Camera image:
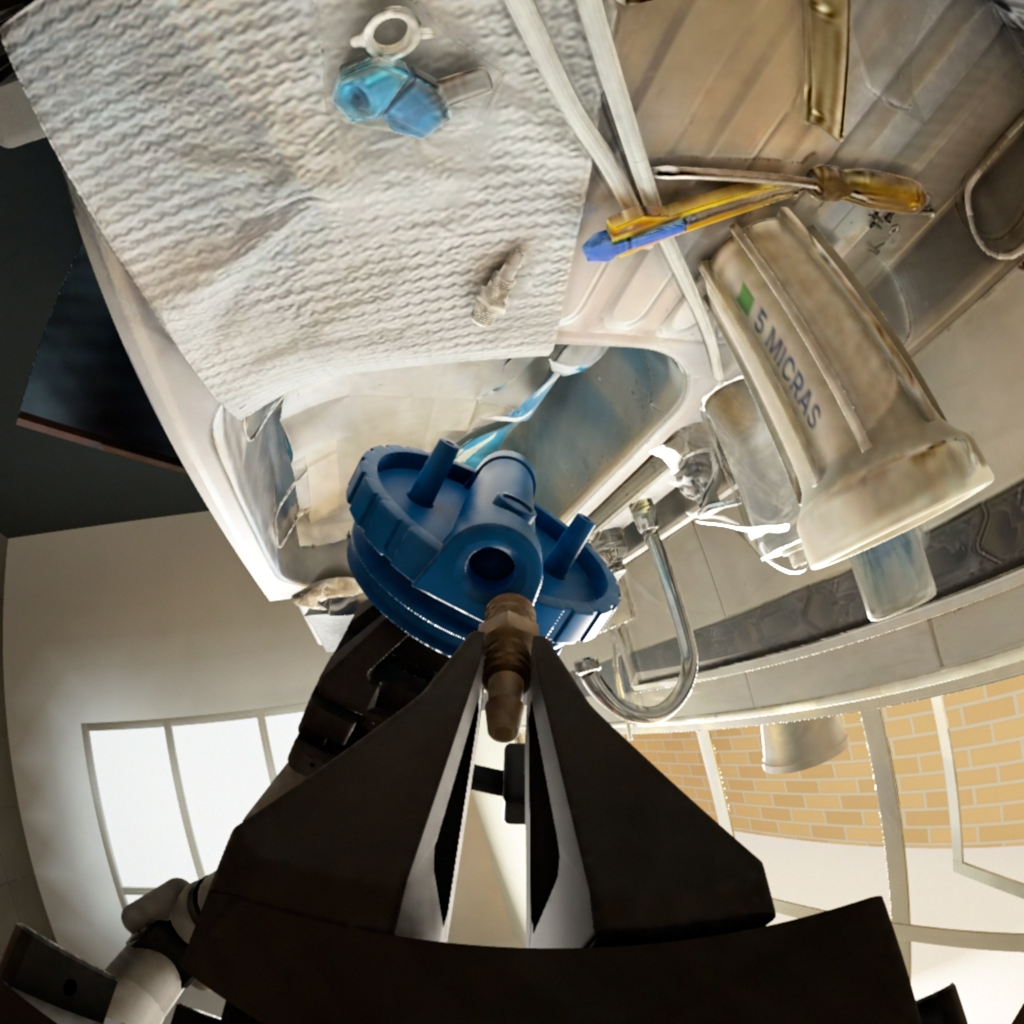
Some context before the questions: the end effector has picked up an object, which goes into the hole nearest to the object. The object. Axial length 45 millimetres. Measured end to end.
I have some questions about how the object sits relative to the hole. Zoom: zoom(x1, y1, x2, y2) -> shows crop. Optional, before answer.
zoom(350, 480, 640, 770)
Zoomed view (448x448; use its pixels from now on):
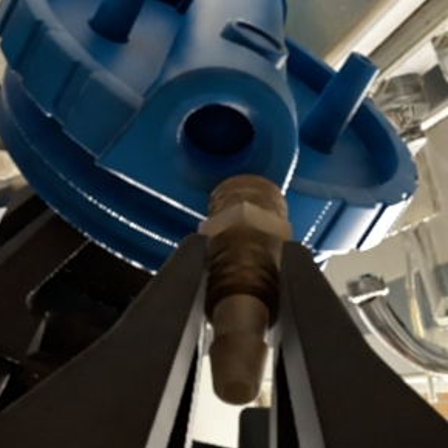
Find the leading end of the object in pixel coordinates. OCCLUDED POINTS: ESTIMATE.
[248, 206]
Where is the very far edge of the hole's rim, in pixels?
[212, 189]
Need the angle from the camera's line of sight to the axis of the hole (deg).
24°
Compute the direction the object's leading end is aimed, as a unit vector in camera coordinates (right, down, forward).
[0.03, -0.35, 0.93]
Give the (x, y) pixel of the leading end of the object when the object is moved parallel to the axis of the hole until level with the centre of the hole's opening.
[248, 196]
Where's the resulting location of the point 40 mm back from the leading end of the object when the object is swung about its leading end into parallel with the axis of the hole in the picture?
[239, 353]
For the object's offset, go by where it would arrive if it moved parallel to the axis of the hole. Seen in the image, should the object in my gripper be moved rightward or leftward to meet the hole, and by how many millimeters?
Leftward, 6 mm
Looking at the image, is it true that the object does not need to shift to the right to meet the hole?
Yes
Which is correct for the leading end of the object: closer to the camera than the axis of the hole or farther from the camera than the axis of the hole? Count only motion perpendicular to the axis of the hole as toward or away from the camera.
Farther
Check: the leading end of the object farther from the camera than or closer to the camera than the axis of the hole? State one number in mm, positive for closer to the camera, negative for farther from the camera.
-9
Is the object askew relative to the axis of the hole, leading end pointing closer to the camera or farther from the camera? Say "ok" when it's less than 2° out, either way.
Closer
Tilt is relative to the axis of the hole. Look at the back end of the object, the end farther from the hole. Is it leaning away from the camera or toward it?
Away
